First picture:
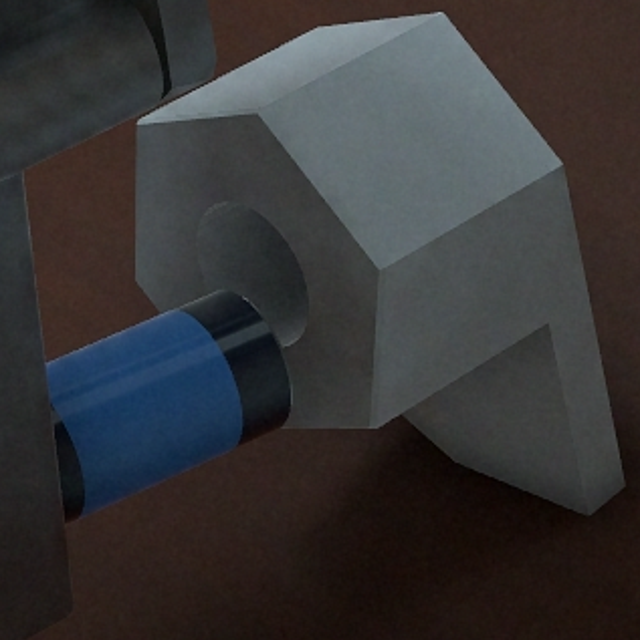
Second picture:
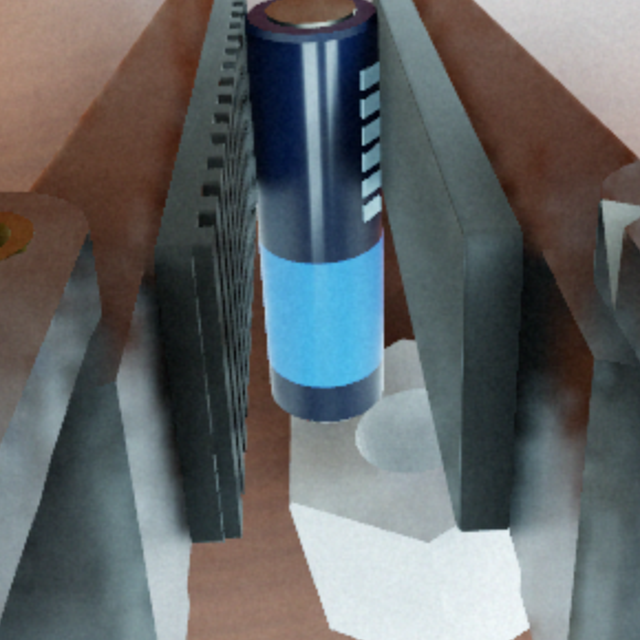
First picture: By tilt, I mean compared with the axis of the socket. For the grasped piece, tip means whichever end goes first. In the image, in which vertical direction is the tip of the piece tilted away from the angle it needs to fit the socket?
Down
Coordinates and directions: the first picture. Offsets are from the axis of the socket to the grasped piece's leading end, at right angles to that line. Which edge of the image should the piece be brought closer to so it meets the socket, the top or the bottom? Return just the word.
top
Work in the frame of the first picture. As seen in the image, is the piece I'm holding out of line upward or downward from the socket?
downward
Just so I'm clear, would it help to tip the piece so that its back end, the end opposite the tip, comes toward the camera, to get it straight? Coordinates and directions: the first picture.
Yes
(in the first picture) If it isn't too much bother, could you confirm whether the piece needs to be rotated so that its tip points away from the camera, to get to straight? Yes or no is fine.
Yes
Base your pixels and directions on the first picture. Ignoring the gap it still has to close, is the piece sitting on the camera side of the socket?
Yes
